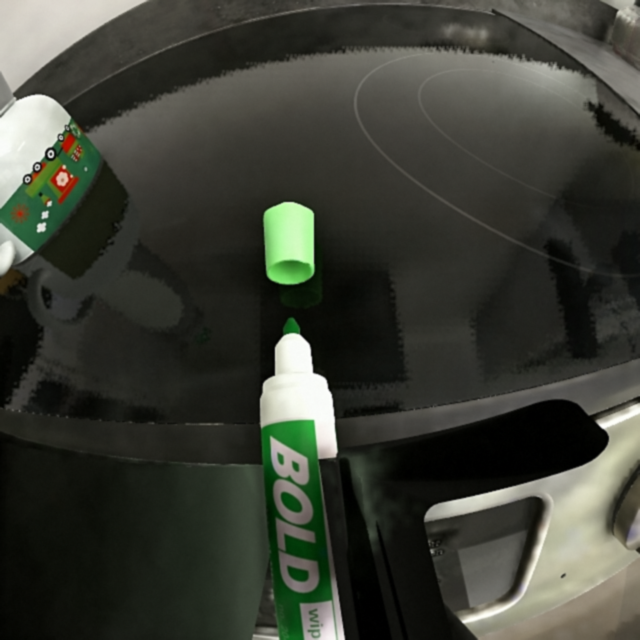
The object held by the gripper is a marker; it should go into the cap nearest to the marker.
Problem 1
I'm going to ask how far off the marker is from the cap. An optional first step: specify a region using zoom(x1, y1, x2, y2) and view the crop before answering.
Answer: zoom(170, 160, 480, 470)
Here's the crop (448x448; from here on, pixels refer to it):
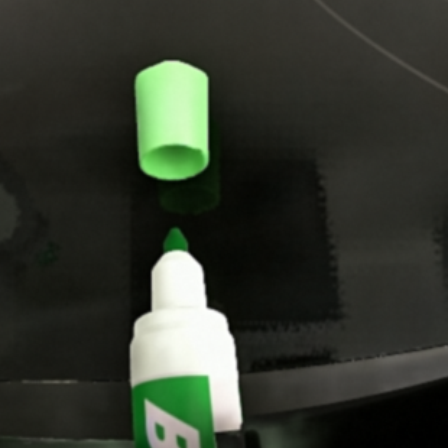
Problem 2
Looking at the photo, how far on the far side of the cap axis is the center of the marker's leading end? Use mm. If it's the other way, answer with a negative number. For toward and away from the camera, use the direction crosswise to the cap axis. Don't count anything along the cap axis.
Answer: -8
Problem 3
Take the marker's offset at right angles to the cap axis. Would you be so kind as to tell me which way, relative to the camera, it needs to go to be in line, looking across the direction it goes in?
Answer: Away from the camera
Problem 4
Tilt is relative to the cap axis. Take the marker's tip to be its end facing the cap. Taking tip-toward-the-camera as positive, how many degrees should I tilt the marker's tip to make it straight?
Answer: 9 degrees
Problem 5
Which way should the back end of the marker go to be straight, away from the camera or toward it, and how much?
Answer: Away from the camera, 9 degrees.
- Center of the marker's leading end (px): [174, 229]
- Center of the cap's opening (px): [173, 162]
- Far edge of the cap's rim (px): [174, 178]
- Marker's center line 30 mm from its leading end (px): [184, 386]
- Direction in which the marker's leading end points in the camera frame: [-0.10, -0.84, 0.53]
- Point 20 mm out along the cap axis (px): [177, 245]
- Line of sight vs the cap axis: 58°
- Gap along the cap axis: 20 mm
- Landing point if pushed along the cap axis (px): [171, 144]
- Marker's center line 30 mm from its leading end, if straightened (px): [183, 389]
